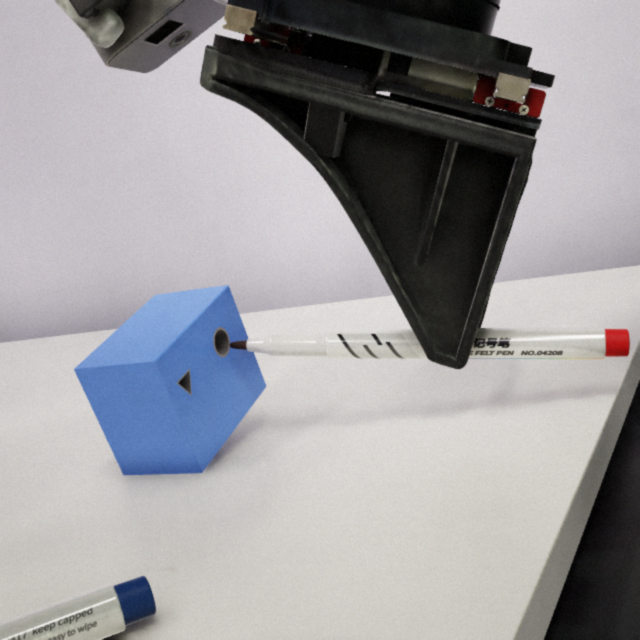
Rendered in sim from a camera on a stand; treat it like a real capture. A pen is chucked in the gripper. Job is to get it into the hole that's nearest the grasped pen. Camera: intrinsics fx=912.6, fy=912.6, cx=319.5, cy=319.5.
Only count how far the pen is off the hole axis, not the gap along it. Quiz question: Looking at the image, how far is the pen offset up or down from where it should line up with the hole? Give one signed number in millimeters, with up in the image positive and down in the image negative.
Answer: -1.3 mm
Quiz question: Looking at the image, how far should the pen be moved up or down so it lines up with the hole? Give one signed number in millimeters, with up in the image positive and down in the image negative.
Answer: +1.3 mm
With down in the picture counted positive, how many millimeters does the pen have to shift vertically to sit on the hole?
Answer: -1.3 mm
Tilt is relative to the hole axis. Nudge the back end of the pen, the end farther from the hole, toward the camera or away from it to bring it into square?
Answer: Toward the camera
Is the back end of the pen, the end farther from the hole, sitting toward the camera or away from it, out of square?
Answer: Away from it
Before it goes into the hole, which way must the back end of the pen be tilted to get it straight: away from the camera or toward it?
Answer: The back end must be tilted 15° toward the camera.
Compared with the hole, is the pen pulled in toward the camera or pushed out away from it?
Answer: Pushed out
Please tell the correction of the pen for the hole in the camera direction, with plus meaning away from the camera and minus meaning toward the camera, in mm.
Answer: -1.1 mm
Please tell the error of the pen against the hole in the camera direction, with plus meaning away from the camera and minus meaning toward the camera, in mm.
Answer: +1.1 mm
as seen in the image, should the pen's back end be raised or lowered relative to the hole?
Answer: it should be raised.
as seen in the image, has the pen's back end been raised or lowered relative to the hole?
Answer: it's been lowered.
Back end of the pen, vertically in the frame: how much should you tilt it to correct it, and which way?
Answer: 5°, up
